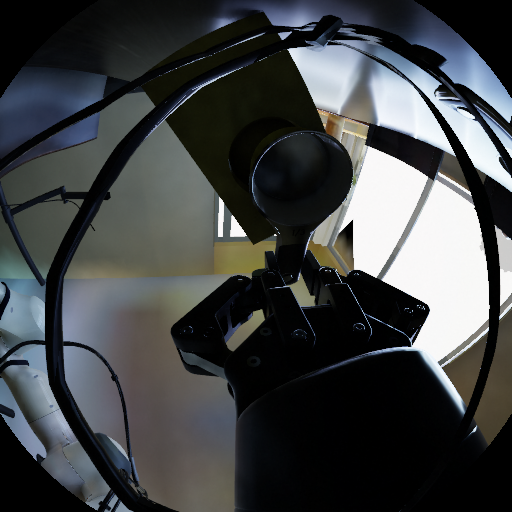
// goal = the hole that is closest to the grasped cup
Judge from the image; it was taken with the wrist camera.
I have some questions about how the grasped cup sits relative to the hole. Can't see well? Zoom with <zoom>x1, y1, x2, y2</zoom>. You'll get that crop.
<zoom>190, 70, 360, 240</zoom>
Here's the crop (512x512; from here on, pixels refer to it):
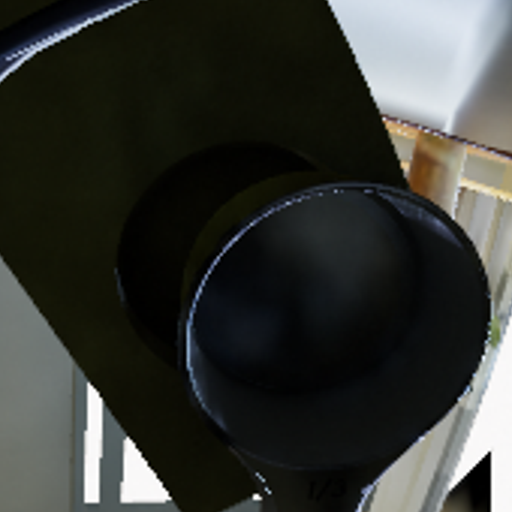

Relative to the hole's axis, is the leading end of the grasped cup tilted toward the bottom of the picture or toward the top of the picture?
Up

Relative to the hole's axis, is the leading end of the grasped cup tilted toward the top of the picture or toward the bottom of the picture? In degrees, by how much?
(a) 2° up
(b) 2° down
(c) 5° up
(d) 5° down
c

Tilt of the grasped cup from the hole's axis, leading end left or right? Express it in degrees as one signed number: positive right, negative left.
0

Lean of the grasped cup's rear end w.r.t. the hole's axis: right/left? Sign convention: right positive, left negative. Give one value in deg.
0

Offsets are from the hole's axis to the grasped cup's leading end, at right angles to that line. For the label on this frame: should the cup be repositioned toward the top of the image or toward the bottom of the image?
Top

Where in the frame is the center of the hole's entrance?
(250,269)

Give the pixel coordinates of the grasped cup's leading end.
(306,290)

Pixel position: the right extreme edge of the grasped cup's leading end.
(418,294)

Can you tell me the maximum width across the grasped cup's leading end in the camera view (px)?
243 px

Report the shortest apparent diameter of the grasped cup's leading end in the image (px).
218 px

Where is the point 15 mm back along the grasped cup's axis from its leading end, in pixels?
(326,316)

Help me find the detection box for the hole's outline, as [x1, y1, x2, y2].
[116, 141, 373, 386]

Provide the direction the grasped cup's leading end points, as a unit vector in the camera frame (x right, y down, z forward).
[-0.13, -0.72, 0.69]

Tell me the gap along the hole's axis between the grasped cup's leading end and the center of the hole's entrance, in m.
0.012 m

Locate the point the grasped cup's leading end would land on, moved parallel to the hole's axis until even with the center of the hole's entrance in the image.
(293,276)
